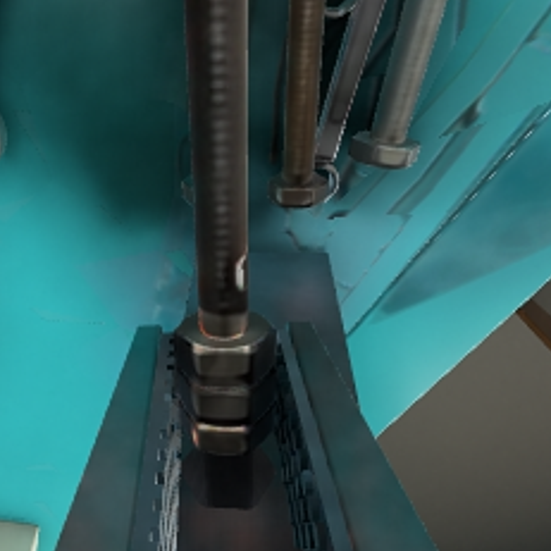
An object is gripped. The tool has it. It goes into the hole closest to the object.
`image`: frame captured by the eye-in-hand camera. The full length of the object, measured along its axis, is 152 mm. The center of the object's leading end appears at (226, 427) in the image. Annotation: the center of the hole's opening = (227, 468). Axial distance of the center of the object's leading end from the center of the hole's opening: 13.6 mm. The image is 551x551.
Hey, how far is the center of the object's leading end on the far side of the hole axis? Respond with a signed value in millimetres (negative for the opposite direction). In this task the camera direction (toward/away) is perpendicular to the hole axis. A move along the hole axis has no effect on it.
0.0
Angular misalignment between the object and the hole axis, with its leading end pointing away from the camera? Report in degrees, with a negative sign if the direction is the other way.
-11
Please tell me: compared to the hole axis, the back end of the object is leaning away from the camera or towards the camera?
away
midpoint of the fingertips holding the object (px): (225, 382)
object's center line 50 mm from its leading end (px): (220, 179)
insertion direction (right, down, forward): [0.08, 0.82, 0.57]
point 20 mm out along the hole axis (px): (226, 405)
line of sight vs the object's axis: 50°
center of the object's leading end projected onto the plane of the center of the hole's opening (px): (227, 468)
